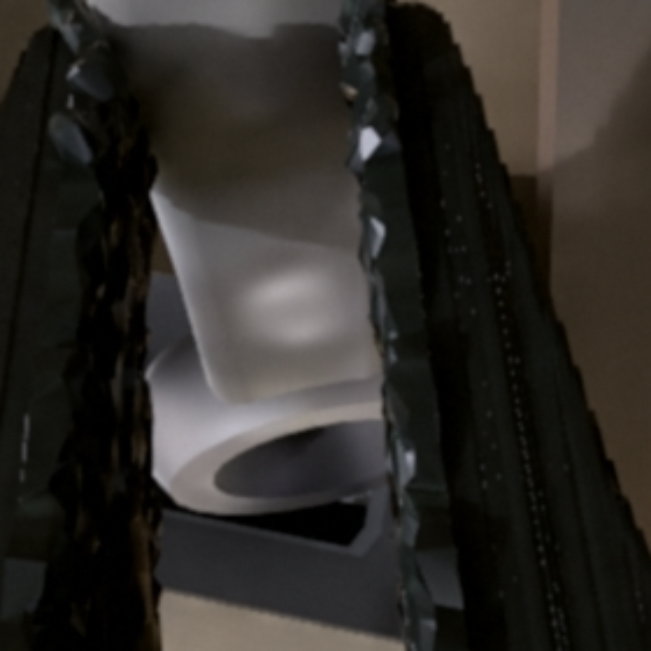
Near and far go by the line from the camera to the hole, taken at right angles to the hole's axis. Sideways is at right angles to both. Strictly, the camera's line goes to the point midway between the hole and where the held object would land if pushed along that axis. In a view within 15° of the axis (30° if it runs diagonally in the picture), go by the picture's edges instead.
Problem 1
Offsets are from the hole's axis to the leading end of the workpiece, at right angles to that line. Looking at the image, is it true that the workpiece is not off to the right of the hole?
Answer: No
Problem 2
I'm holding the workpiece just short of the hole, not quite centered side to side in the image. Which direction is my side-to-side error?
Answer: Rightward.
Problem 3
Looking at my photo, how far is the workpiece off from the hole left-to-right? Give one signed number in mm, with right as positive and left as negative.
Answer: +8.0 mm
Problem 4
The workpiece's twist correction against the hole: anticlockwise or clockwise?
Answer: The twist correction is clockwise.
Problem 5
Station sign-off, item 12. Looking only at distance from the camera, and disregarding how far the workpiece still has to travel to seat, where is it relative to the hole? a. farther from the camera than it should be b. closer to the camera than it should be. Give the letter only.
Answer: b
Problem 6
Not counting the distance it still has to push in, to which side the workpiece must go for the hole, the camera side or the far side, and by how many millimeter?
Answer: To the far side, 3.8 mm.
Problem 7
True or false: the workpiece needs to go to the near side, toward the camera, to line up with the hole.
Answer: False
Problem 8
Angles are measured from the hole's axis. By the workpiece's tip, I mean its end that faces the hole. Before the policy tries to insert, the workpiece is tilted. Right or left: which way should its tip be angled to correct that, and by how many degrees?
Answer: Right, 3 degrees
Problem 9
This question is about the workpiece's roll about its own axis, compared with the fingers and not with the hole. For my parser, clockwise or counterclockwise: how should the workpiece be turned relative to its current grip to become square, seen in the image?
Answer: clockwise
